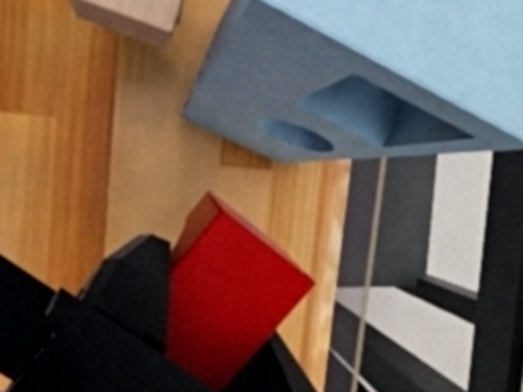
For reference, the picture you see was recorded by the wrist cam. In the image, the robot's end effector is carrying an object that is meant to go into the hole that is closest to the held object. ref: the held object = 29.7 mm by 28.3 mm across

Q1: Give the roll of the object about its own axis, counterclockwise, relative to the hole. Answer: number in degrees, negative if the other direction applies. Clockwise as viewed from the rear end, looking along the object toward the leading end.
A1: 0
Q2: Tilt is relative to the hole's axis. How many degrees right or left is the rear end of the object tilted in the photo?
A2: 17° left.
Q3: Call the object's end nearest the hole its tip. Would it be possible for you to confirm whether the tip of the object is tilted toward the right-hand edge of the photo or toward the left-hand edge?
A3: It is tilted toward the right-hand edge.
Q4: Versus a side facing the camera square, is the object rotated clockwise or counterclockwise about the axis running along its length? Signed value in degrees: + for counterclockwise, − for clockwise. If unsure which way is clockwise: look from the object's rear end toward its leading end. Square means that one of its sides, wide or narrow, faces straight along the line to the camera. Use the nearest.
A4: -21
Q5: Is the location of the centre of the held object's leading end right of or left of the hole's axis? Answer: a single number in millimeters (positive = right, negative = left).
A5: -15.2
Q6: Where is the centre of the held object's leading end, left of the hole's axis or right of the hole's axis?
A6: Left
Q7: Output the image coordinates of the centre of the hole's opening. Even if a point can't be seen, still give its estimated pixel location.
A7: (371, 118)
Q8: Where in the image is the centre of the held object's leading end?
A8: (256, 230)
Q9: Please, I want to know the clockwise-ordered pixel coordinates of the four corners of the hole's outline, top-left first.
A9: (291, 102), (354, 73), (477, 138), (382, 147)
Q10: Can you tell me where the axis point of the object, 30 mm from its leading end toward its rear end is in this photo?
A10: (187, 313)
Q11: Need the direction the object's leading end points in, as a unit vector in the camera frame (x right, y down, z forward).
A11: [0.63, -0.77, -0.11]
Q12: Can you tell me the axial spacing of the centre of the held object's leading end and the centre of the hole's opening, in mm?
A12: 38.0 mm
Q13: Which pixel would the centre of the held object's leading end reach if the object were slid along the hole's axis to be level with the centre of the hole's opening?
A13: (313, 99)
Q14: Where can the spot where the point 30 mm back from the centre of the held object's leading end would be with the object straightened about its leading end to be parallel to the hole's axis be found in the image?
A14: (213, 332)
